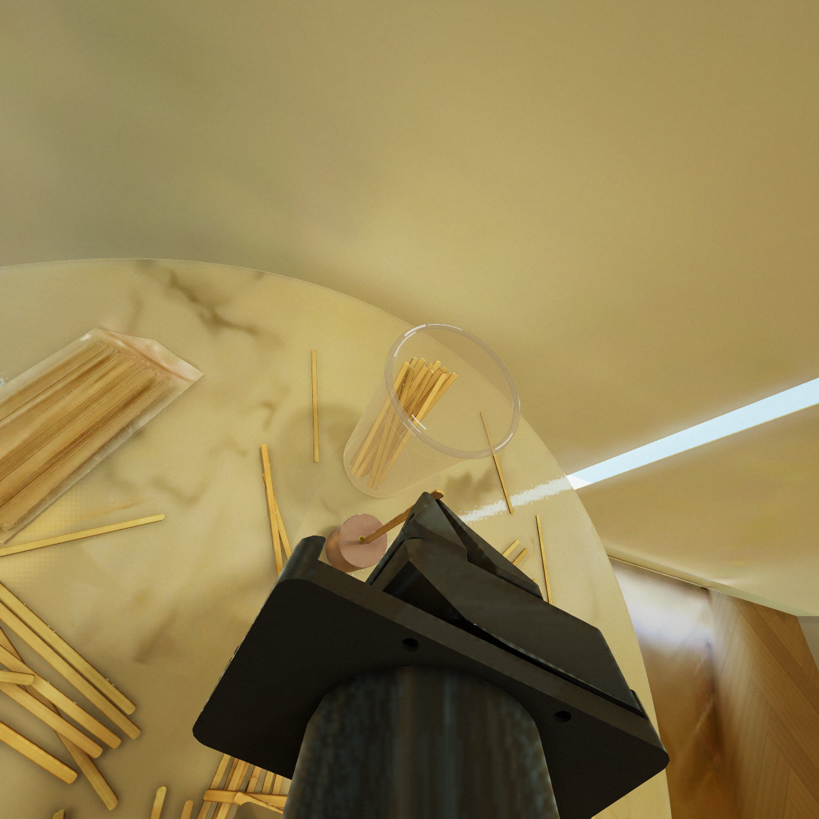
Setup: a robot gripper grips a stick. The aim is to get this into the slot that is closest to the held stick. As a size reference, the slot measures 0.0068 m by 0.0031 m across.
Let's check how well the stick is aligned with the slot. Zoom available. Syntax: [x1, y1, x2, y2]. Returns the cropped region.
[310, 490, 410, 590]
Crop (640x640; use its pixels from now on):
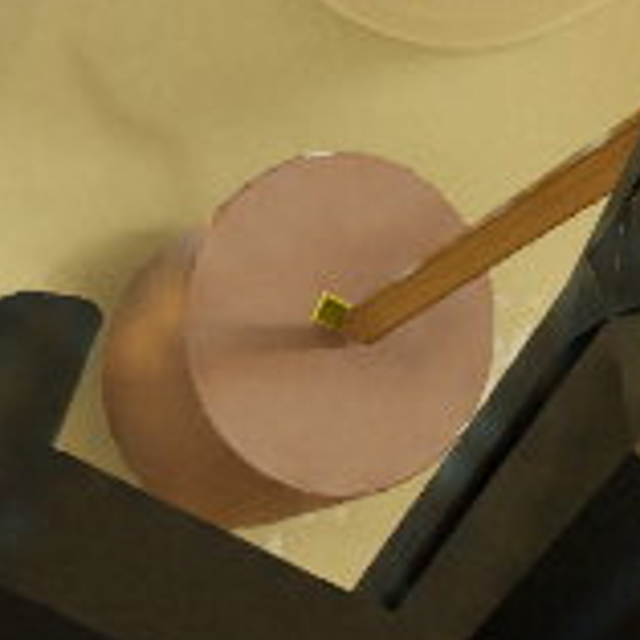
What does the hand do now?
Swing the stick's rear end 2 deg toward the bottom of the picture, pivoting on its leading end. Move the stick 0.19 cm toward the top of the picture. Then guide it straight in.
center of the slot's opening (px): (344, 318)
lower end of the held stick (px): (349, 333)
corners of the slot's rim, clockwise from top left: (325, 294), (373, 318), (363, 342), (315, 318)
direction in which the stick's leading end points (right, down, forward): [-0.38, 0.49, 0.79]
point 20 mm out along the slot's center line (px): (396, 292)
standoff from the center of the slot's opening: 0.03 cm
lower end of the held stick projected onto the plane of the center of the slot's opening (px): (348, 333)
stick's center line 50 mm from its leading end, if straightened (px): (494, 263)
